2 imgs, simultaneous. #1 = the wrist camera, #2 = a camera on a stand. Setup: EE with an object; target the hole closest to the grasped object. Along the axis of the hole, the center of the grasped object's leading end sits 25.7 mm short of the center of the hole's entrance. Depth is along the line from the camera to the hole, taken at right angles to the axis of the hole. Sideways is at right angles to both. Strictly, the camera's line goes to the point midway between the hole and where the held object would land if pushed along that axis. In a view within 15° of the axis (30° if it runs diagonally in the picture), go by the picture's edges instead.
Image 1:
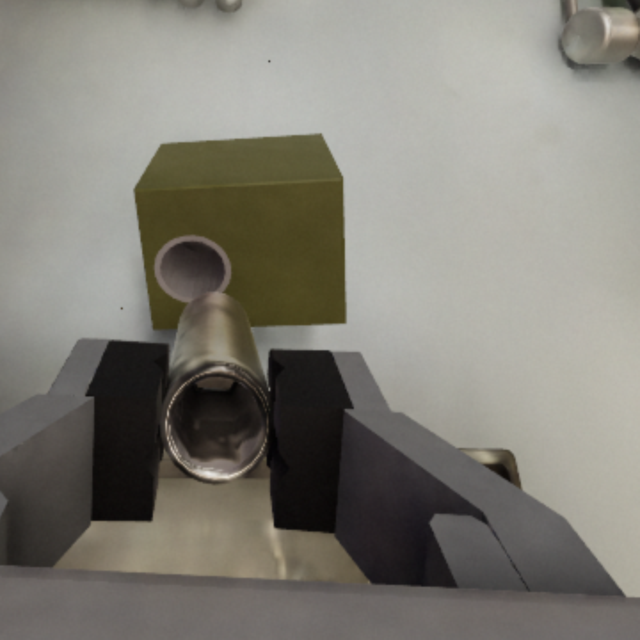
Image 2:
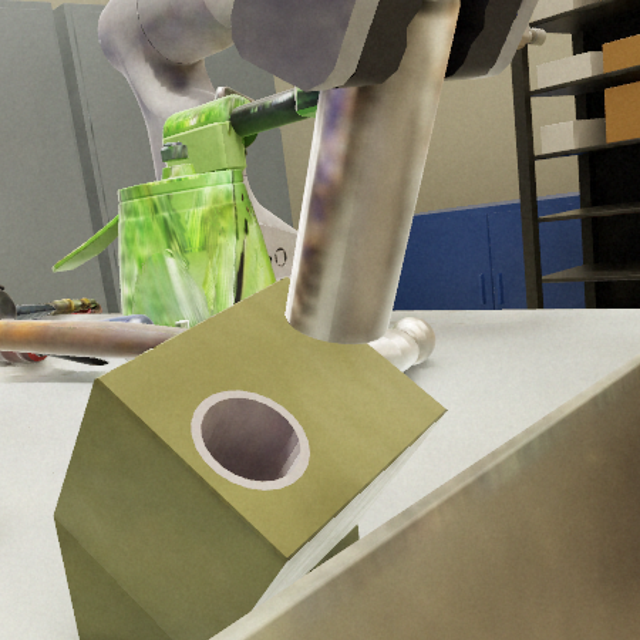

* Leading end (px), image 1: x=213, y=326
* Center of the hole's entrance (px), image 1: x=192, y=270
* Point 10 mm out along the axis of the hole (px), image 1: x=188, y=289
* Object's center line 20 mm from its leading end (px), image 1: x=214, y=354
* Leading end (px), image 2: x=335, y=324
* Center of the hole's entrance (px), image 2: x=251, y=438
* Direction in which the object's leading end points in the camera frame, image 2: [-0.12, 0.87, 0.49]
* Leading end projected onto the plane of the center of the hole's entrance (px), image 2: x=280, y=420
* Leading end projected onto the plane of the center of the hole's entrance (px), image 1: x=220, y=270

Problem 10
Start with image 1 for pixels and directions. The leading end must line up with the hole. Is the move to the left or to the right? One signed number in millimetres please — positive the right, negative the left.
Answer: -8.1

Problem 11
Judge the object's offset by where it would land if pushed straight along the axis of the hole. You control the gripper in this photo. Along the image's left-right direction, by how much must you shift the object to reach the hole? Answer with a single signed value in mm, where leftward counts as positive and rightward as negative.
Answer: +8.1 mm

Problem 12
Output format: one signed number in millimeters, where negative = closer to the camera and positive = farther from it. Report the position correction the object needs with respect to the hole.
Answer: 1.4

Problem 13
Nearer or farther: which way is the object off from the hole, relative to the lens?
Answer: Nearer

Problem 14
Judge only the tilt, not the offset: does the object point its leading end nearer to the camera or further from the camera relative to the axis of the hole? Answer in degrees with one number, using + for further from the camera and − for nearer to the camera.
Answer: +21.9

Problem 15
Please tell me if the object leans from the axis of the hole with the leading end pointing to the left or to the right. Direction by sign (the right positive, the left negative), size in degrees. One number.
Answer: -1.3

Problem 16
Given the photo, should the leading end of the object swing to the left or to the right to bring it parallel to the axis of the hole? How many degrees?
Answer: 1.3 deg right
